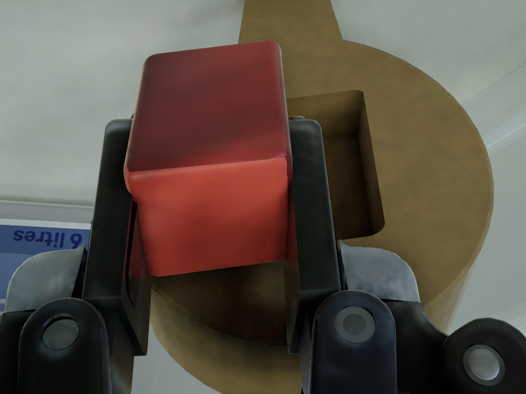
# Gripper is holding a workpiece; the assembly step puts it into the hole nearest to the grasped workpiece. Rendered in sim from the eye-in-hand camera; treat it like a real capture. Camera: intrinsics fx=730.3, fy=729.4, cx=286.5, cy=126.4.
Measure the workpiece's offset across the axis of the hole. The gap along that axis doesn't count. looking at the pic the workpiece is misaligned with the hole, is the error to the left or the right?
to the left
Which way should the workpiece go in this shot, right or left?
It should go right.
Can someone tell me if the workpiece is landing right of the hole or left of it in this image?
It's landing left of it.
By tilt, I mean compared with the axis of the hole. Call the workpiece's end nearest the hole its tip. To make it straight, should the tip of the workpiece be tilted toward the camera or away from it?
The tip should be tilted 11° away from the camera.
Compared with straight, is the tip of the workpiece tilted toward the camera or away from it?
The tip is tilted 11° toward the camera.
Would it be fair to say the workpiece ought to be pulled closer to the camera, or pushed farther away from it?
pushed
